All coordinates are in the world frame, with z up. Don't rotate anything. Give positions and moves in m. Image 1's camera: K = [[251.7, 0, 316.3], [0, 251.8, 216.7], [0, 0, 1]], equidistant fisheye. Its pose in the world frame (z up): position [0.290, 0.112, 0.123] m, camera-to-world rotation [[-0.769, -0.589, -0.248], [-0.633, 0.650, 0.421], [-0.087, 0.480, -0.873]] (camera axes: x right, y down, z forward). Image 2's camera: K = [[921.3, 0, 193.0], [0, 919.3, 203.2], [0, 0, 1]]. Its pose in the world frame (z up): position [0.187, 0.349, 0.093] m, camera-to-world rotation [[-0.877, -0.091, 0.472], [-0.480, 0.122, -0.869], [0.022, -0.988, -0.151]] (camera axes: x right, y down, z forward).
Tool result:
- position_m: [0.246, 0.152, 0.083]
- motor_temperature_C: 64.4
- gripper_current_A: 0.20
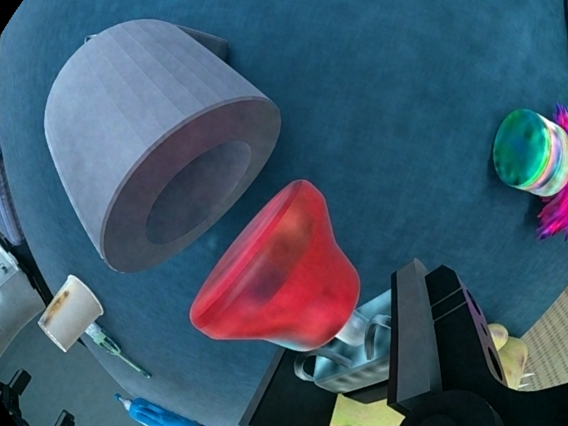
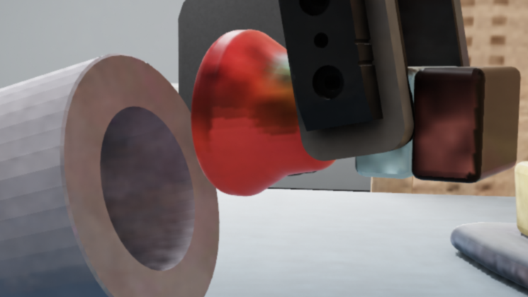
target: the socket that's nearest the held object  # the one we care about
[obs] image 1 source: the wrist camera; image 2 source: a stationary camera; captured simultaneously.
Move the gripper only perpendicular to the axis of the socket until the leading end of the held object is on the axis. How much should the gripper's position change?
[-0.004, 0.010, -0.013]
